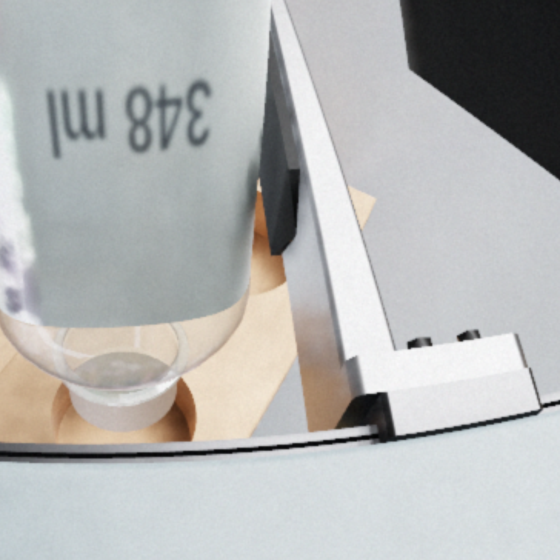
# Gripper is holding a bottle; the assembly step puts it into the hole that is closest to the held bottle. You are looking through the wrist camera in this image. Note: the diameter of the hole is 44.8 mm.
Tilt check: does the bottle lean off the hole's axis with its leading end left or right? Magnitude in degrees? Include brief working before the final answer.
Leading end at (122, 387)
50 mm back along its center line: (116, 282)
If it were straight, that would be at (121, 322)
The difference has a component of 4.6 px left
At about 3.91 px/mm, that's 4.6 / 3.91 = 1.2 mm
Its rear end leans asin(1.2 / 50) = 1° that way, so its leading end points right
=> 1 deg right
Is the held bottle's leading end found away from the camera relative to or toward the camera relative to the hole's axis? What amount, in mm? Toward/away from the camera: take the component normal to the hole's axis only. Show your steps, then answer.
Leading end at (122, 387), hole at (123, 416)
Gap along the axis ≈ 5.7 mm
Pushed straight in, it lands at (123, 393)
Its miss has a component of 22.4 px away from the camera
Scale that way ≈ 2.93 px/mm
Offset = 22.4 / 2.93 = 7.6 mm
=> 7.6 mm away
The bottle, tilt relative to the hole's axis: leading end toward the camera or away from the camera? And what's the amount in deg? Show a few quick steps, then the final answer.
If it were straight, the bottle would be seen about 20° from end-on
It's seen about 34° from end-on
Its rear end leans 34 - 20 = 14° away from the camera, so its leading end points toward the camera
=> 14 deg toward
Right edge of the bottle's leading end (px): (176, 385)
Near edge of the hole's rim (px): (125, 484)
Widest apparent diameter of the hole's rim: 146 px
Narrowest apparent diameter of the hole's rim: 132 px
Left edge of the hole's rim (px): (50, 416)
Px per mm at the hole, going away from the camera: 3.0
